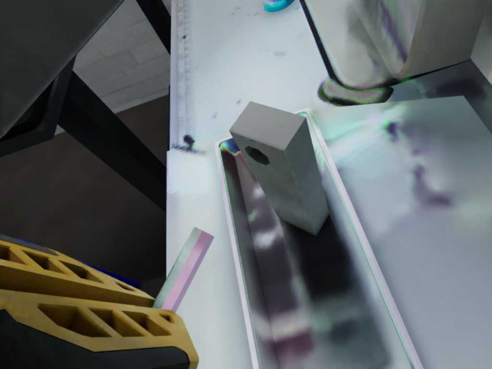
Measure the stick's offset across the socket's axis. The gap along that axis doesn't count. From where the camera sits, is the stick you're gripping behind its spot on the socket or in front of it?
Behind
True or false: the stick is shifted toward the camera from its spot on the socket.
False
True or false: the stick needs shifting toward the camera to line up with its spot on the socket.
True
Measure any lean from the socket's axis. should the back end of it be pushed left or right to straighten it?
left
